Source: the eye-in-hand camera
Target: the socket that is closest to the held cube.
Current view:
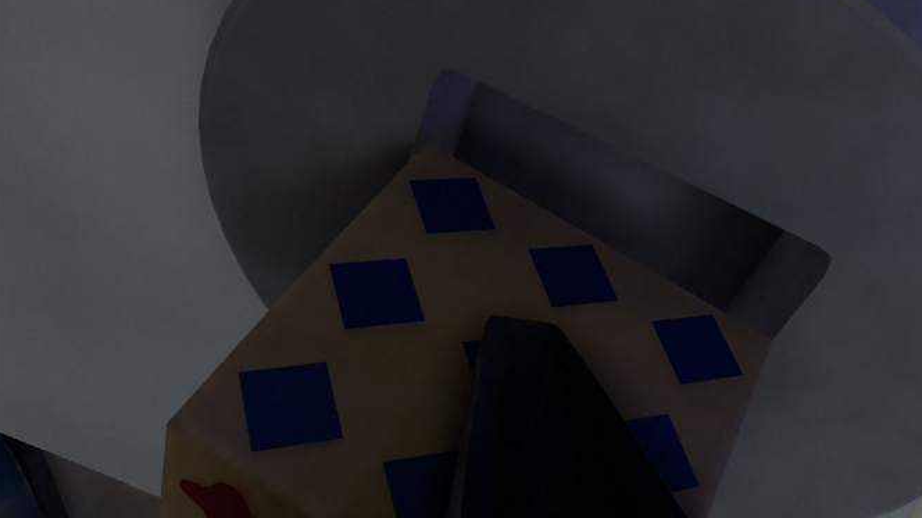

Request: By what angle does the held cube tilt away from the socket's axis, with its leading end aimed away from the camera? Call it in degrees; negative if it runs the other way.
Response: 1
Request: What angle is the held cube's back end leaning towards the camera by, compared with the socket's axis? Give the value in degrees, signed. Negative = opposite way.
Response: 1
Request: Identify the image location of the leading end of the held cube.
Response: [542, 347]
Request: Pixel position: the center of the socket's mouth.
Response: [567, 289]
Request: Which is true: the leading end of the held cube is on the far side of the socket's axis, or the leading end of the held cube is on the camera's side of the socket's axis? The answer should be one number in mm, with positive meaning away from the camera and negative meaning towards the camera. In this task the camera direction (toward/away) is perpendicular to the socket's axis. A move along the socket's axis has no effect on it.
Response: 10.7
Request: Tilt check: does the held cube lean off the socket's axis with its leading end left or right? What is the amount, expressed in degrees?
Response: right, 6°
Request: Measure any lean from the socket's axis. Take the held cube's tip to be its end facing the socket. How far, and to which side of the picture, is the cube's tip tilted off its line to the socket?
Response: 6° to the right
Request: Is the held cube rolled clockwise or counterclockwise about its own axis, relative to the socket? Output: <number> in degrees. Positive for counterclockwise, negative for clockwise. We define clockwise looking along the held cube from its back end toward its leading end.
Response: 1
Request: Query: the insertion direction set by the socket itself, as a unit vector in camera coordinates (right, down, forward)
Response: [0.34, -0.63, 0.70]
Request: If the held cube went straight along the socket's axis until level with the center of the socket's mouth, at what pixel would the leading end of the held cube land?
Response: [550, 329]
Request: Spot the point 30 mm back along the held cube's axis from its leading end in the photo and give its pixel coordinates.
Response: [453, 490]
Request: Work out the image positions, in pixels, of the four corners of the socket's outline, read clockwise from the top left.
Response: [434, 59], [841, 255], [669, 466], [364, 314]
